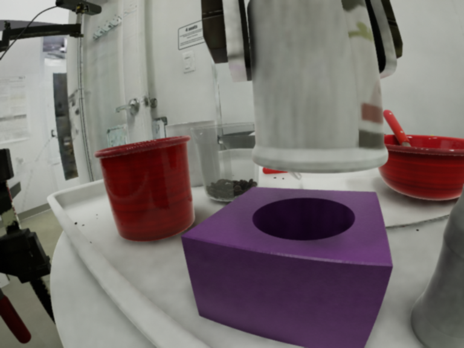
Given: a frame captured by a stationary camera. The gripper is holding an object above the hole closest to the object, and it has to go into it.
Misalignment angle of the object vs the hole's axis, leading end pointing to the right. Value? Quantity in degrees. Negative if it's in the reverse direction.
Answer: -1.0

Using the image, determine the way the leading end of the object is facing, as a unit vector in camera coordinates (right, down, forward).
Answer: [0.08, 0.97, 0.22]

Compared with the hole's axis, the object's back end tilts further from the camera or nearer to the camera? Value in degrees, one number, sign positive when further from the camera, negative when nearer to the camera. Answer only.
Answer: -0.1

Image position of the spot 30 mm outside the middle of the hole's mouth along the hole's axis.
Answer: (302, 145)

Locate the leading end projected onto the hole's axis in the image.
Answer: (302, 150)

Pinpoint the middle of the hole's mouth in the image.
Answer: (303, 214)

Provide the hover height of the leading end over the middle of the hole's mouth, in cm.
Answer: 2.79

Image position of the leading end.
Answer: (320, 158)

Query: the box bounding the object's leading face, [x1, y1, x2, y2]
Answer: [252, 149, 387, 174]

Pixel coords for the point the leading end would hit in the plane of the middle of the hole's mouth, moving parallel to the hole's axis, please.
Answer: (318, 236)

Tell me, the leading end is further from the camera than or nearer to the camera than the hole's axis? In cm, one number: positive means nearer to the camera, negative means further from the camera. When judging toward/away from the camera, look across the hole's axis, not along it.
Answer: 1.94

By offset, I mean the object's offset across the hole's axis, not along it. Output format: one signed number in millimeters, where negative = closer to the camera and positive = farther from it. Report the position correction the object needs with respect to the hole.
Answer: 19.4
